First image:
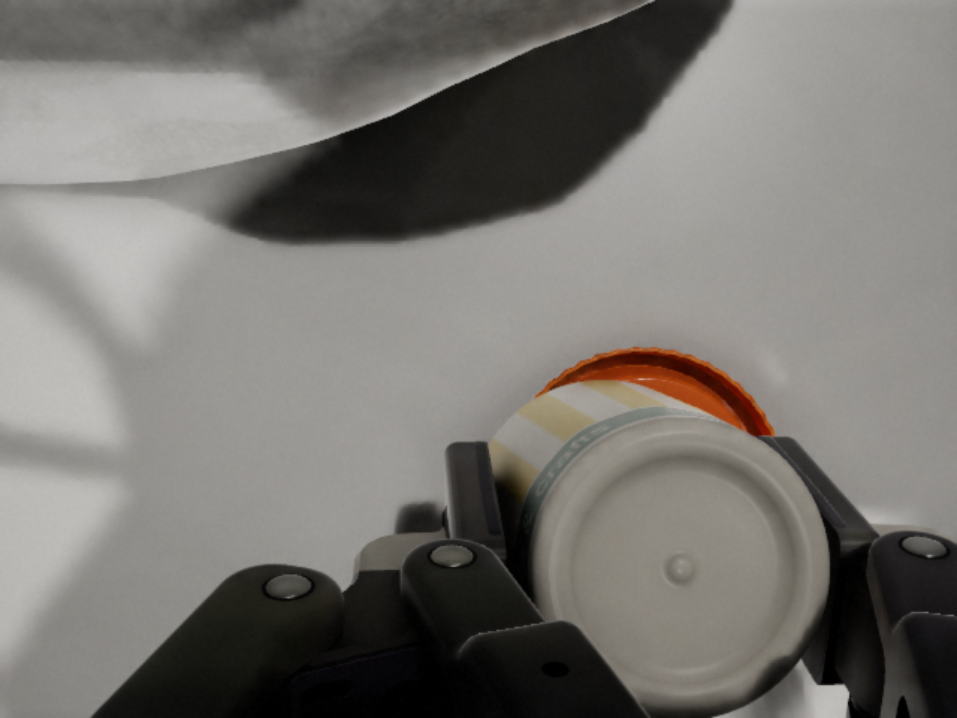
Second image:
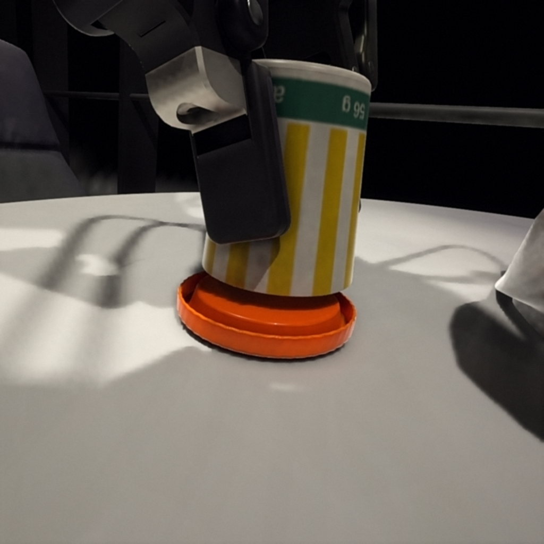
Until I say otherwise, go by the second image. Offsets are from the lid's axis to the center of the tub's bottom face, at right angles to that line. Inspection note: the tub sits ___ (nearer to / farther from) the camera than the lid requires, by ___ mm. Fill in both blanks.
Farther from, 8.9 mm
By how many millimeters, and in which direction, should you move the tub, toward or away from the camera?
8.9 mm toward the camera
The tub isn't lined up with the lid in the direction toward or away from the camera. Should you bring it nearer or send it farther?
Nearer
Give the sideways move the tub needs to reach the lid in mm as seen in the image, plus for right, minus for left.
-1.6 mm
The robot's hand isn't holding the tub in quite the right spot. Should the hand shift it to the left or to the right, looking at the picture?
It should shift it to the left.
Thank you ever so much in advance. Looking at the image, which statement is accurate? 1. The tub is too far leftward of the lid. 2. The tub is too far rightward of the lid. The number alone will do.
2
